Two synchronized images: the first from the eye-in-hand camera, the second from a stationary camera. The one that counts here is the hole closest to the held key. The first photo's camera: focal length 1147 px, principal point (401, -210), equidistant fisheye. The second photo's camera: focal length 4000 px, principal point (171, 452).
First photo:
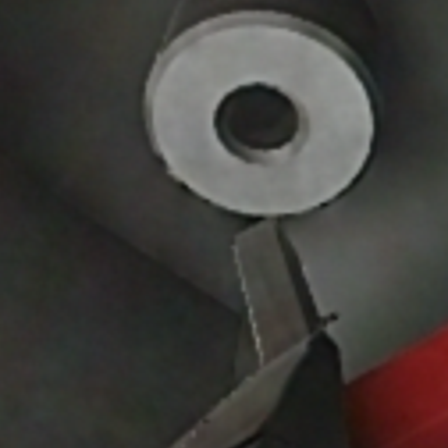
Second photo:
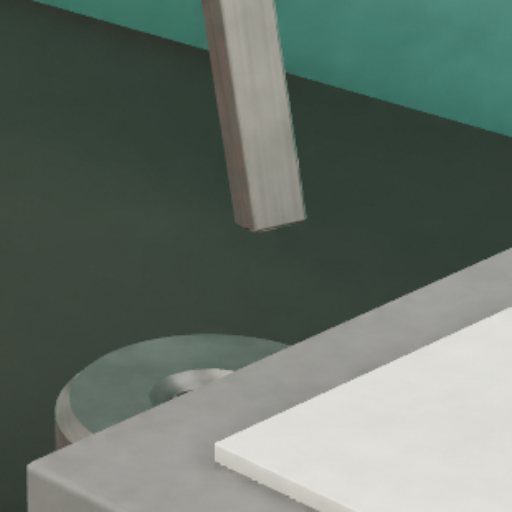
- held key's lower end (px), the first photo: (263, 243)
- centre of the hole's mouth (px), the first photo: (261, 124)
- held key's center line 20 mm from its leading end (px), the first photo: (279, 298)
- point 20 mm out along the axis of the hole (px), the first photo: (251, 184)
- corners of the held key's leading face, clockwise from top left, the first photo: (230, 236), (272, 213), (296, 249), (254, 272)
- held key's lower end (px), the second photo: (271, 224)
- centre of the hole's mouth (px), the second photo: (211, 397)
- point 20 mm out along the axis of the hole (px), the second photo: (213, 268)
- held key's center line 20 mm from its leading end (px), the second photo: (249, 81)
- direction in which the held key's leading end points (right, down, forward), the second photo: [0.15, 0.96, 0.25]
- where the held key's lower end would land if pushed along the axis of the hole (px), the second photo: (268, 393)
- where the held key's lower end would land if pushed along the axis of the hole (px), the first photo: (275, 161)
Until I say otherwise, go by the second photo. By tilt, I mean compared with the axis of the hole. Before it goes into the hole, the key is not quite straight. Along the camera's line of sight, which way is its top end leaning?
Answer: Away from the camera
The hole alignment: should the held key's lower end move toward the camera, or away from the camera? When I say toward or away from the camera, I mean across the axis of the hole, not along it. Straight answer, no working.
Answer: toward
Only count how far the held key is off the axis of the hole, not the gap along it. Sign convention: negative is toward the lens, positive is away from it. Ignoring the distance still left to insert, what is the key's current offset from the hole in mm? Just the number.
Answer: 2
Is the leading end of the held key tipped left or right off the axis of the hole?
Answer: right
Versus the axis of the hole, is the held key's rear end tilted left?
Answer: yes
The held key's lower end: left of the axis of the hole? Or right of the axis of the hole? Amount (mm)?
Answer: 8 mm right
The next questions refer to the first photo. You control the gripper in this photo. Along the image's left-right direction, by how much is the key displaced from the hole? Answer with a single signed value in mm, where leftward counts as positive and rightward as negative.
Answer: -4 mm
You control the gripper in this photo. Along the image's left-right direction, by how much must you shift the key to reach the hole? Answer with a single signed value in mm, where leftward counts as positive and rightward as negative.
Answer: +4 mm
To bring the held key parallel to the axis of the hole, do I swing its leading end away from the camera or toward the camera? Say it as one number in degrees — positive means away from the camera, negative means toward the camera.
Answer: -13
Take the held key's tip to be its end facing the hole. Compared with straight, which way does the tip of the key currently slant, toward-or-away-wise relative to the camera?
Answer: Away from the camera
